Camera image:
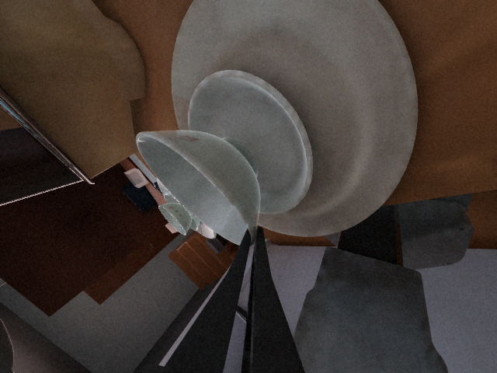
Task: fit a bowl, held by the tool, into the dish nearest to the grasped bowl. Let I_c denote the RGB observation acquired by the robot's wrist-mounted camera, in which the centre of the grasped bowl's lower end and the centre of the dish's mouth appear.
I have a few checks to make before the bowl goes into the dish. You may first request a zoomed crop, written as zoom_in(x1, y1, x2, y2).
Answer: zoom_in(160, 20, 440, 300)
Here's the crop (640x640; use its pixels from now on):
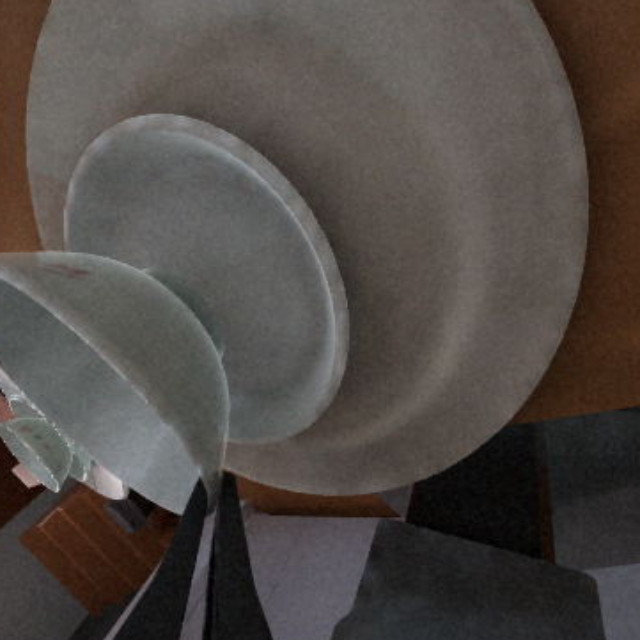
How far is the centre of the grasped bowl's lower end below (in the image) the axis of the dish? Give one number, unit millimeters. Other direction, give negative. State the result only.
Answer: -0.6
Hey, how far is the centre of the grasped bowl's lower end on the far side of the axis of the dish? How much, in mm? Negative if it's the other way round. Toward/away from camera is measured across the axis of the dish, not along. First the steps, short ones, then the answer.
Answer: Leading end at (176, 321), dish at (177, 322)
Gap along the axis ≈ 4.7 mm
Pushed straight in, it lands at (183, 316)
Its miss has a component of 8.4 px to the near side
Scale that way ≈ 1.42 px/mm
Offset = 8.4 / 1.42 = 5.9 mm
Final answer: -5.9
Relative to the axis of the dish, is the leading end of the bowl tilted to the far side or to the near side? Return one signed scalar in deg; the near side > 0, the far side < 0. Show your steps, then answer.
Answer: If it were straight, the bowl would be seen about 50° from end-on
It's seen about 56° from end-on
Its rear end leans 56 - 50 = 6° to the far side, so its leading end points to the near side
Final answer: 6
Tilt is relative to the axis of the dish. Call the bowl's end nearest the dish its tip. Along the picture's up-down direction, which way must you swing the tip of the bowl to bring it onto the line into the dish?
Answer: Downward
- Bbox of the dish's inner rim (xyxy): [67, 129, 336, 440]
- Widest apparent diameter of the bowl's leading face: 120 px
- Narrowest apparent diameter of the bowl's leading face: 67 px
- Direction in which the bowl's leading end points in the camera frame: [0.58, -0.65, 0.50]
